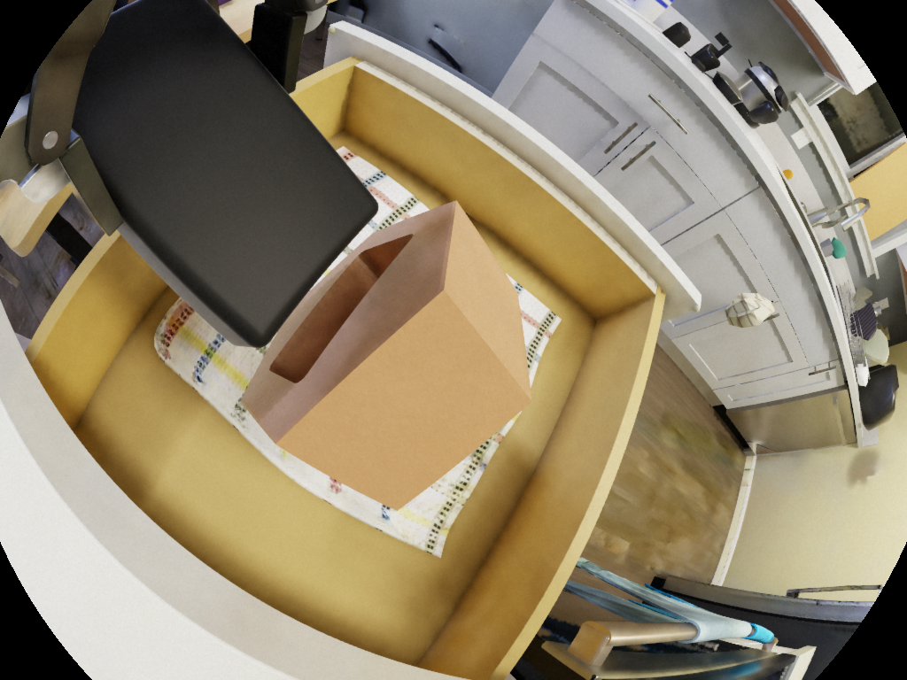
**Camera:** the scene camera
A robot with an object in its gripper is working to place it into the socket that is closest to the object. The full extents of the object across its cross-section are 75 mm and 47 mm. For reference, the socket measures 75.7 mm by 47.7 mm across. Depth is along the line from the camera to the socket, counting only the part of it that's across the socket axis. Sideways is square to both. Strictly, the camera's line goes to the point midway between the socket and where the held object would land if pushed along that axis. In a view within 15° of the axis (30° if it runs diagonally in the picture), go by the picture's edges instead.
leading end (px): (305, 279)
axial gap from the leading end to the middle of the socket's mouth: 15.9 mm
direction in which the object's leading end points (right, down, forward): [0.54, 0.62, 0.57]
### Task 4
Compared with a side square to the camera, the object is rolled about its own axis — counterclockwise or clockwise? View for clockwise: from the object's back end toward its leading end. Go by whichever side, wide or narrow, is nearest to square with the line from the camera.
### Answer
counterclockwise
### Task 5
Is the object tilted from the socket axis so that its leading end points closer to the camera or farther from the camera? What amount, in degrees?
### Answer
farther, 1 degree
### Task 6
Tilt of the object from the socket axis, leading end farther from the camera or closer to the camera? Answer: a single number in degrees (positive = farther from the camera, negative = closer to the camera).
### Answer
1
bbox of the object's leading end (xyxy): [240, 209, 383, 351]
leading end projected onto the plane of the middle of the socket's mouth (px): (332, 304)
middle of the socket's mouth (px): (335, 302)
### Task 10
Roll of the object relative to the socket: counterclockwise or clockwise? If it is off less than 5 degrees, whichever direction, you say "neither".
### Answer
neither
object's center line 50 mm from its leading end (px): (223, 191)
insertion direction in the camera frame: [0.55, 0.63, 0.56]
